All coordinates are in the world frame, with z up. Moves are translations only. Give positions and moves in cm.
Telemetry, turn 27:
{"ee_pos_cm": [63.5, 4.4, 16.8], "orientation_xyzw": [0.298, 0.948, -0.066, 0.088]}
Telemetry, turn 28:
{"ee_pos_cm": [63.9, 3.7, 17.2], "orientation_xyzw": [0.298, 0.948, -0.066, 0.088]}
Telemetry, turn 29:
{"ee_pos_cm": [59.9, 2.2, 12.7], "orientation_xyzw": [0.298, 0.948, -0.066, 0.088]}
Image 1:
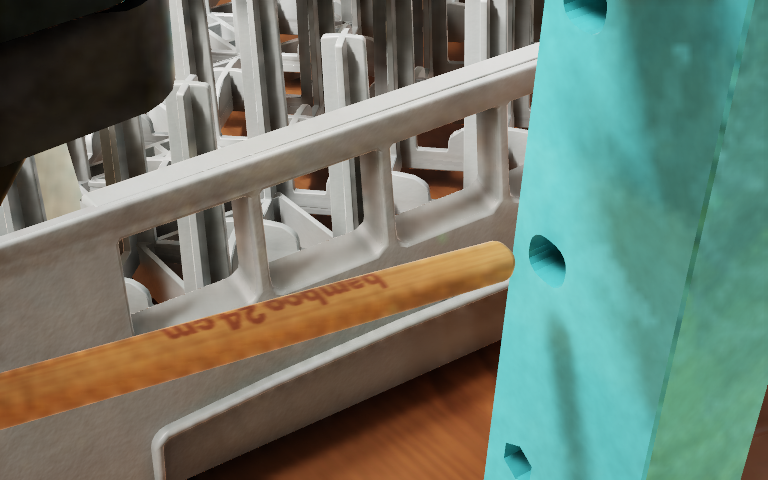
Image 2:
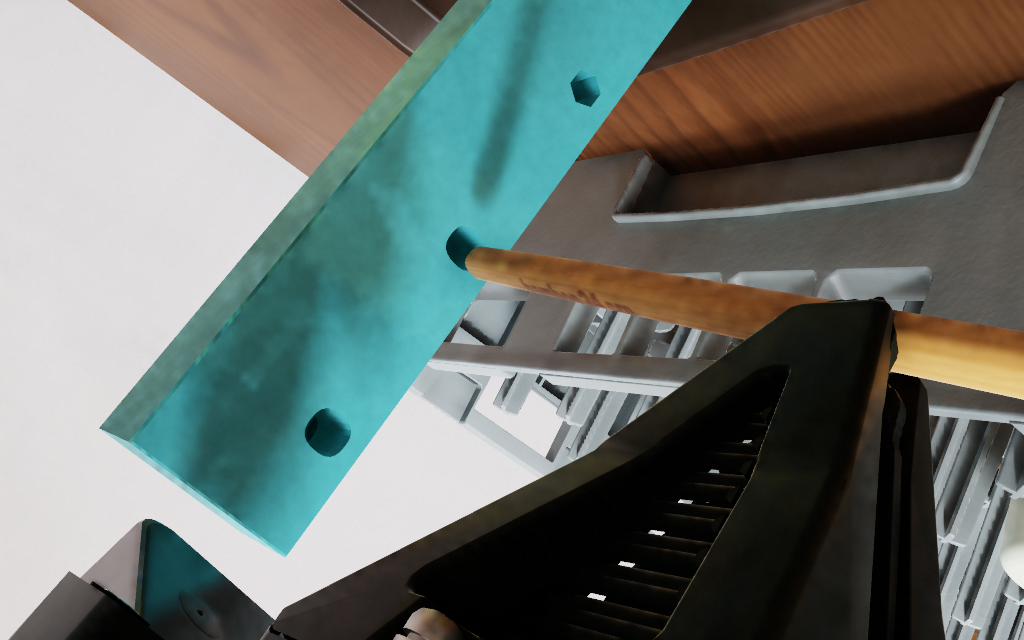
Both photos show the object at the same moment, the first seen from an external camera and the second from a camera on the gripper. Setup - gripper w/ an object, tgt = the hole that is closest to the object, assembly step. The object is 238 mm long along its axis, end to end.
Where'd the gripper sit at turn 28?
[63.9, 3.7, 17.2]
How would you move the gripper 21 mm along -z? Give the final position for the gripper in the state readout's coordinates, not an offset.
[59.9, 2.2, 10.6]
